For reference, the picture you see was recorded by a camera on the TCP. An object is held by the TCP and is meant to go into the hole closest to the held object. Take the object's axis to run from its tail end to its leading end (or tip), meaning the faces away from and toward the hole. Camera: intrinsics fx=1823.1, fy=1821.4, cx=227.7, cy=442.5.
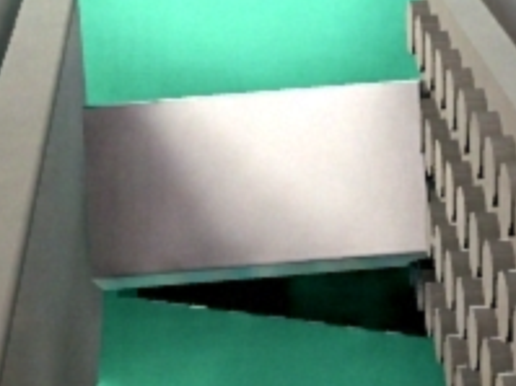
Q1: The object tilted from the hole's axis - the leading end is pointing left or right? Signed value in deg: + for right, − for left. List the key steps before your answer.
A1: Leading end at (248, 199)
10 mm back along its center line: (253, 183)
If it were straight, that would be at (227, 189)
The difference has a component of 26.1 px right
At about 17.04 px/mm, that's 26.1 / 17.04 = 1.5 mm
Its tail end leans asin(1.5 / 10) = 9° that way, so its leading end points left
Answer: -9
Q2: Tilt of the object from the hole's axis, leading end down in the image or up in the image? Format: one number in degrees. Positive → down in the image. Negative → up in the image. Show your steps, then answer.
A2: Leading end at (248, 199)
10 mm back along its center line: (253, 183)
If it were straight, that would be at (227, 189)
The difference has a component of 5.9 px up in the image
At about 17.29 px/mm, that's 5.9 / 17.29 = 0.3 mm
Its tail end leans asin(0.3 / 10) = 2° that way, so its leading end points down in the image
Answer: +2
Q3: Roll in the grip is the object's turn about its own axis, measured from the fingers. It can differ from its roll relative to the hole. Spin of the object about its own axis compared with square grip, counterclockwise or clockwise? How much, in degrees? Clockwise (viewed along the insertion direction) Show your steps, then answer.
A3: Across its leading end, its midline runs from (91, 212) to (404, 187)
Square in the fingers, that would run from (91, 208) to (405, 191)
So it's rolled about 1° counterclockwise
Answer: counterclockwise, 1 degree
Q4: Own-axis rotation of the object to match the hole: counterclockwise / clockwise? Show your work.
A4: Across its leading end, its midline runs from (91, 212) to (404, 187)
Matched to the hole, that would run from (92, 178) to (403, 220)
So it's rolled about 12° counterclockwise
Answer: clockwise
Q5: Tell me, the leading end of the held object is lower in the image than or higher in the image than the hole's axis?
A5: higher
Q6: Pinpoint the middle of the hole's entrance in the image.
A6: (281, 236)
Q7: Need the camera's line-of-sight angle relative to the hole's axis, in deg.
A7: 7 degrees
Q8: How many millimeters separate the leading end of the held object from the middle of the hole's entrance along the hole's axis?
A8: Hard to tell from nearly end-on: about 0 to 8 mm. A side view would help.
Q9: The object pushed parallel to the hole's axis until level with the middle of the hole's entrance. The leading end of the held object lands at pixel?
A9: (256, 203)
